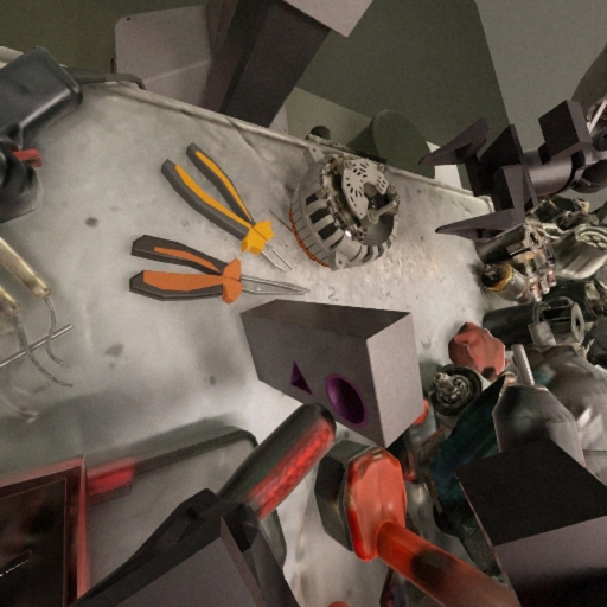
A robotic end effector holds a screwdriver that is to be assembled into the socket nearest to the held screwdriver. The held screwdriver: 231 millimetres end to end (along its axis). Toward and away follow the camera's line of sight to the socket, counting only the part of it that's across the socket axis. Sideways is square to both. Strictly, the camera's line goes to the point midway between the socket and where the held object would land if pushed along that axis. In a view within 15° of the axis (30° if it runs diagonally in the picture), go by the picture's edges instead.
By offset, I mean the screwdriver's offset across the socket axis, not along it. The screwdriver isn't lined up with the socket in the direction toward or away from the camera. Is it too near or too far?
Too near
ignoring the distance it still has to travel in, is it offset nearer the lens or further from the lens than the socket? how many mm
nearer the lens, 3.0 mm
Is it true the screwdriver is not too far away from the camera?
Yes
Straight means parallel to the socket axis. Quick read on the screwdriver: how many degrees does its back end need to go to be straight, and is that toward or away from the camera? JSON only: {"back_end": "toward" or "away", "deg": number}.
{"back_end": "away", "deg": 2}
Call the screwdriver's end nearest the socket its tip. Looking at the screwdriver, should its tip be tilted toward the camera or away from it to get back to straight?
toward
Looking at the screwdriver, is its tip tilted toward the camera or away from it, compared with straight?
away
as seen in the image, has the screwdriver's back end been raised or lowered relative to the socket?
it's been lowered.
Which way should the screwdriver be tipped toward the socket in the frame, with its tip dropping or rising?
dropping
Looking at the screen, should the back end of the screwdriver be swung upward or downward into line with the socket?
upward
